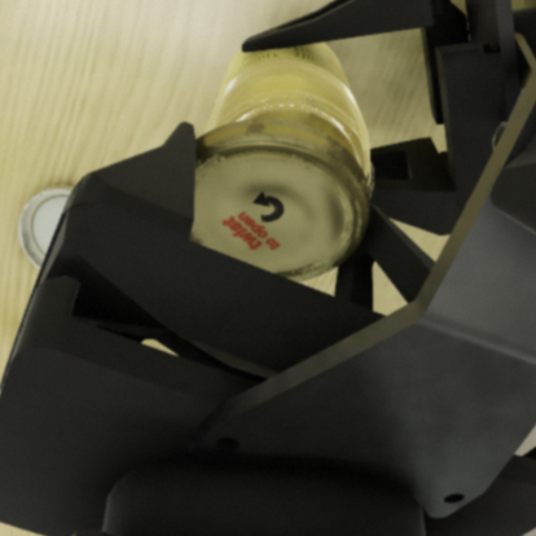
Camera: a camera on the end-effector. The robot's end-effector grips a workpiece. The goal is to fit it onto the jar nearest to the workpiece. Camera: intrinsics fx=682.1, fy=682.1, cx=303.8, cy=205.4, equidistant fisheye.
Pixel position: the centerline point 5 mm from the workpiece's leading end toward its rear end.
(267, 212)

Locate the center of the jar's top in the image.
(286, 184)

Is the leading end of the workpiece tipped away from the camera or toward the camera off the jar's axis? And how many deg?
toward, 20°

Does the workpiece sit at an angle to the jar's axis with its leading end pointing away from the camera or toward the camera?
toward

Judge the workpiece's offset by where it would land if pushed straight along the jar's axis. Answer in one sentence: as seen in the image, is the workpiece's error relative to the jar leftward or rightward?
Its error is leftward.

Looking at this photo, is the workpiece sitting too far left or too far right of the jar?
It's sitting too far left.

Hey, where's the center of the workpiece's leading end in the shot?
(268, 200)

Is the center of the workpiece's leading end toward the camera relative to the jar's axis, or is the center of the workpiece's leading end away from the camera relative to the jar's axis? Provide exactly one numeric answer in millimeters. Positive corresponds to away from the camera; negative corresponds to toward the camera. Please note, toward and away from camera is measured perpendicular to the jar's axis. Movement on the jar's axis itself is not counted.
0.0

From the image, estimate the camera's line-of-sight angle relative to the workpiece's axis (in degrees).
42°

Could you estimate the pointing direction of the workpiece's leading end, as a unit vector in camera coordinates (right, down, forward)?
[0.01, -0.68, 0.74]

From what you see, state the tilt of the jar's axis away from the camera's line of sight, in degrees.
21°

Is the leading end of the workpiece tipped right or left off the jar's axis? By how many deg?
right, 2°

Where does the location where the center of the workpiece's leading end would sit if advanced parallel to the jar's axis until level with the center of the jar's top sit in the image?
(269, 184)
